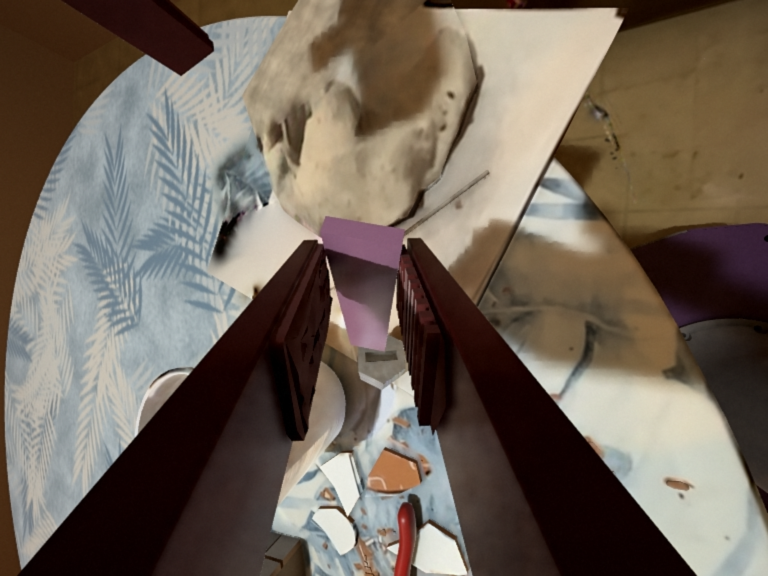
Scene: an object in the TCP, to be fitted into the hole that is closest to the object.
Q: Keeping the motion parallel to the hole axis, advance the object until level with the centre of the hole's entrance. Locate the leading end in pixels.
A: (369, 354)
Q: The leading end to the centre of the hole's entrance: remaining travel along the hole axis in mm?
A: Unclear when looking along the axis: probably 21 to 41 mm. A side view would help.
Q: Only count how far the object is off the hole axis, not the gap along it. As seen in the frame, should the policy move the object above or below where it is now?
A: Below
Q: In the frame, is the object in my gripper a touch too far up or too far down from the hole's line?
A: up
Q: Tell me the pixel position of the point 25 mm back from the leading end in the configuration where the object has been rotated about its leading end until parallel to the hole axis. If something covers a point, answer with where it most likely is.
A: (367, 330)
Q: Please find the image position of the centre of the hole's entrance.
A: (381, 356)
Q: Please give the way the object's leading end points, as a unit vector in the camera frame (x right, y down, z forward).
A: [-0.04, 0.45, 0.89]
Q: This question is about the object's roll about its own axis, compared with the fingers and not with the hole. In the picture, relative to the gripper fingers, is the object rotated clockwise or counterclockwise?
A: It's rotated clockwise.
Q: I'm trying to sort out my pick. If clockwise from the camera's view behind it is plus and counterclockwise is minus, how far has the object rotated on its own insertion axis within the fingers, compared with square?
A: 13°
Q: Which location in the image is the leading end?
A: (368, 343)
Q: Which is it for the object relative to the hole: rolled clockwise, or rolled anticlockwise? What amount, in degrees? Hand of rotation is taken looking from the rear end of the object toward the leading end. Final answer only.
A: Clockwise, 15°
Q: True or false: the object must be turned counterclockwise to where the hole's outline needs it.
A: True
